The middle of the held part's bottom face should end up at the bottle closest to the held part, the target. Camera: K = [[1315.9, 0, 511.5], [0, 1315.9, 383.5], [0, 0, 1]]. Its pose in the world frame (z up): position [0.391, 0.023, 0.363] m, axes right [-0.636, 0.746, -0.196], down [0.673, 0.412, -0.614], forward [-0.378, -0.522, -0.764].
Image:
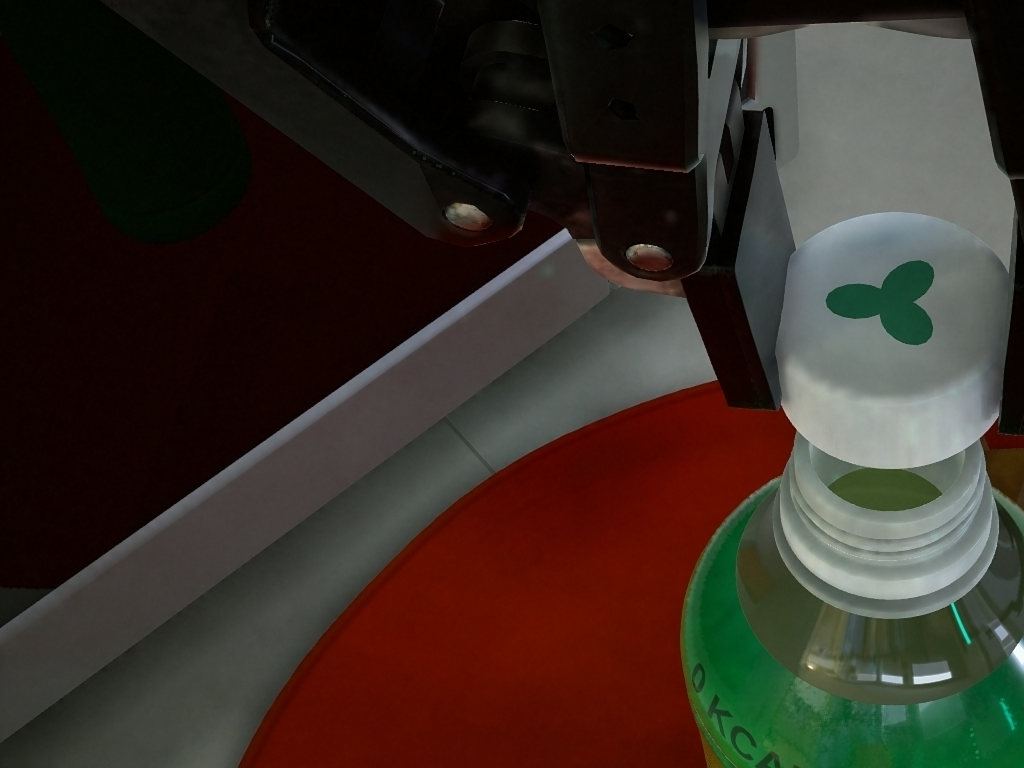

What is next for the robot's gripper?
Swing the held part's back end 2° right and 6° farther from the camera, pivoting on its leading end. Move the held part 3.6 mm closer to the camera. Then push it straight on.
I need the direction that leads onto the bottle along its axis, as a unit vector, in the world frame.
[0.00, 0.00, -1.00]
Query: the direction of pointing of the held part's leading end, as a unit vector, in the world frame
[-0.10, -0.01, -0.99]
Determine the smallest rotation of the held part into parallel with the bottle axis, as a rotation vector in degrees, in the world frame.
[1, -6, 0]
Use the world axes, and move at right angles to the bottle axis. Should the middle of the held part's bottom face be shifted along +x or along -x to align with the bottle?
+x
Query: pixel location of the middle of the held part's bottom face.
[890, 373]
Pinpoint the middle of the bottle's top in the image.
[886, 446]
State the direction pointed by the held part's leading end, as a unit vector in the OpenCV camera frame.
[0.25, 0.54, 0.80]
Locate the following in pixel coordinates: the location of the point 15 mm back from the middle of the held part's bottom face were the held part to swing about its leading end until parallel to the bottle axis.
[893, 298]
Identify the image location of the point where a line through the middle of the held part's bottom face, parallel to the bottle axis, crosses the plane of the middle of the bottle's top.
[888, 425]
